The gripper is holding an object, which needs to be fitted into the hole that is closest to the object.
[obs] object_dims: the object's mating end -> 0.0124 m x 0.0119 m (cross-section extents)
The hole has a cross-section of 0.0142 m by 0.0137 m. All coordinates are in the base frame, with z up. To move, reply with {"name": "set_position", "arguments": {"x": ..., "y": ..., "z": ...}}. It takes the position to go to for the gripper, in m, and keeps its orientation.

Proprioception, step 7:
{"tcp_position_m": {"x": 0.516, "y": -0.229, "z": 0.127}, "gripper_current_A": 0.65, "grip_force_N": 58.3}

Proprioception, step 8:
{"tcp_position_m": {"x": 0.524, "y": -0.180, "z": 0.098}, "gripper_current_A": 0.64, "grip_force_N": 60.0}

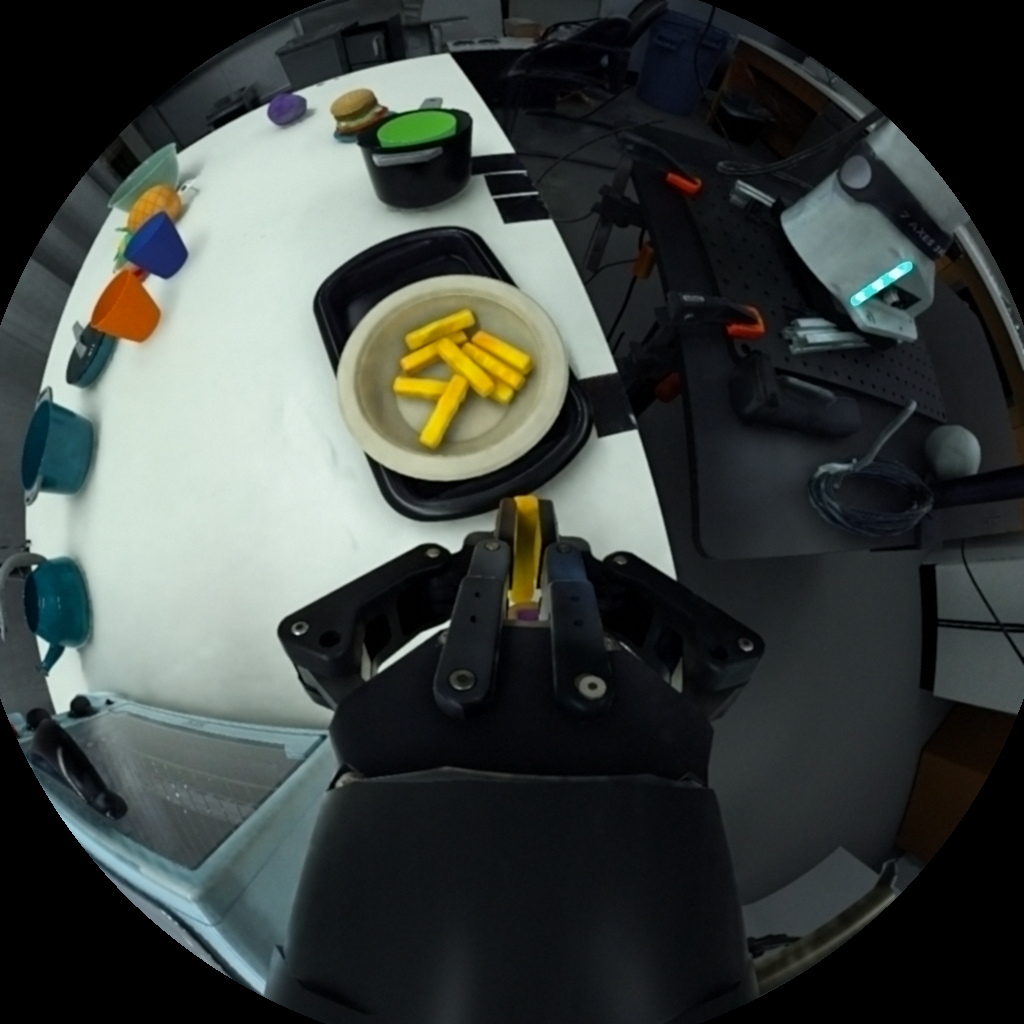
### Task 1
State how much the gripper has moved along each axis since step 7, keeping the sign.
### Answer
{"x": 0.008, "y": 0.049, "z": -0.029}
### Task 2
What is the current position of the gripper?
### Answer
{"x": 0.524, "y": -0.180, "z": 0.098}
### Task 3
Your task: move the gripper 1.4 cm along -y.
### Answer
{"name": "set_position", "arguments": {"x": 0.524, "y": -0.194, "z": 0.098}}
